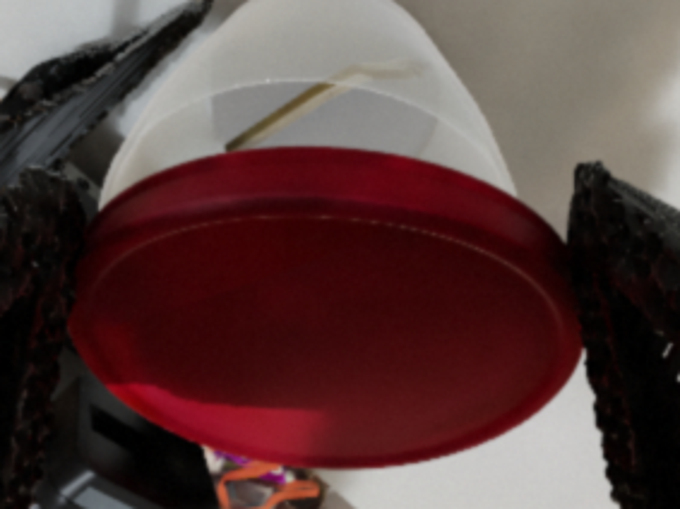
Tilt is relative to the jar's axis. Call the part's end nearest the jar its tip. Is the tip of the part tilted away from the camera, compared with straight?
No
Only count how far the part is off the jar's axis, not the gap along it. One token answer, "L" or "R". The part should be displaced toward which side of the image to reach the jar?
L
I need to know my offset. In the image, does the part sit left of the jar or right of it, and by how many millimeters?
Right of it, 4.1 mm
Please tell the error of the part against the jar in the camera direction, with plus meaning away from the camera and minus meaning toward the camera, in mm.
+4.2 mm
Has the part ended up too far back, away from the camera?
Yes
